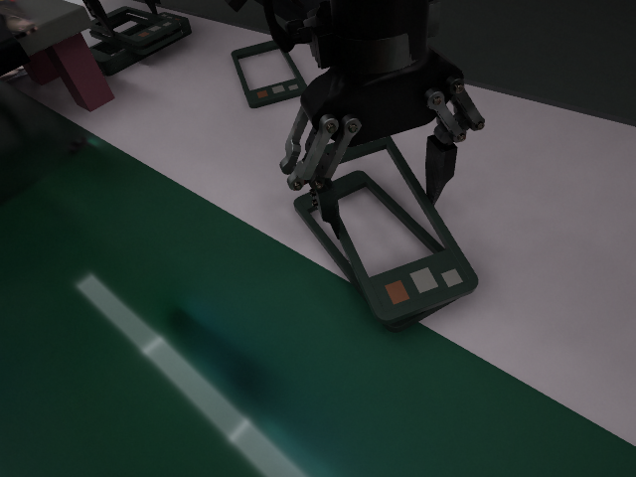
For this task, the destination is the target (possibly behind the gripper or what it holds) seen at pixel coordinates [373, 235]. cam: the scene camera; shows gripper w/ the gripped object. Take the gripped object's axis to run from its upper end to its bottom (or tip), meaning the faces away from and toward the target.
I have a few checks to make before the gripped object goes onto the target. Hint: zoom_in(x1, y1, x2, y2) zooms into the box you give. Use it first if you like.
zoom_in(270, 60, 620, 410)
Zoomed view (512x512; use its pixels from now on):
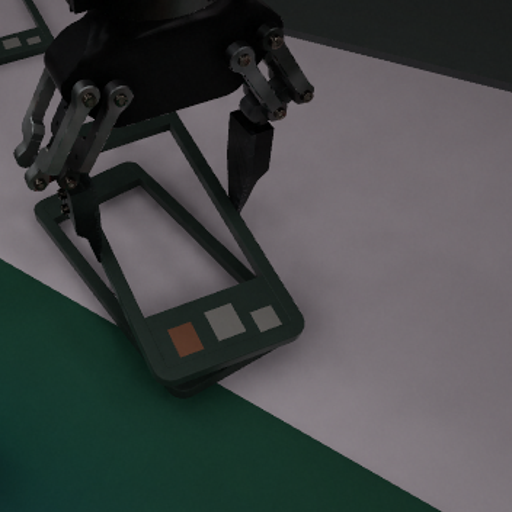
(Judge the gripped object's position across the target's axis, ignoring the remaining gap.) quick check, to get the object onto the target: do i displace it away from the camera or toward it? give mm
away from the camera, 3.8 mm
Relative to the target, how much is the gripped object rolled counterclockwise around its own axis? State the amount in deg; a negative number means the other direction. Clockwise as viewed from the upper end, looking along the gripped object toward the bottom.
-10
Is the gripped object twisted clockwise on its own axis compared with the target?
yes
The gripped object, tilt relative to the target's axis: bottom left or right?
left
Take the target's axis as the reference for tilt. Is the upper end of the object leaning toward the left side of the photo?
No
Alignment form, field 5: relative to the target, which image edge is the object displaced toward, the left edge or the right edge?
Right edge
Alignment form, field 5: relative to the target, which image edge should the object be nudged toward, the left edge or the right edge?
Left edge
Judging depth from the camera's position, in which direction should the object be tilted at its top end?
Away from the camera's position
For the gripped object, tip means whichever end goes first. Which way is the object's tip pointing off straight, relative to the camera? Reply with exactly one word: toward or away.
away
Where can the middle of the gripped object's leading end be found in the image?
(163, 228)
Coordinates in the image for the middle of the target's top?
(151, 256)
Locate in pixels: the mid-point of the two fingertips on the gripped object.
(167, 241)
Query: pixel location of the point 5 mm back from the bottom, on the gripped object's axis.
(163, 223)
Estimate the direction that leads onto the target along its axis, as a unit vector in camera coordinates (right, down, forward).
[0.14, 0.67, 0.73]
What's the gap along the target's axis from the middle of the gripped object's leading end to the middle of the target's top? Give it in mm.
25.5 mm
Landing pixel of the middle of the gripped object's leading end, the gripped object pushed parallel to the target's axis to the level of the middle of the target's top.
(164, 260)
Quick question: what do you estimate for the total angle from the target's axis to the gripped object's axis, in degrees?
12 degrees
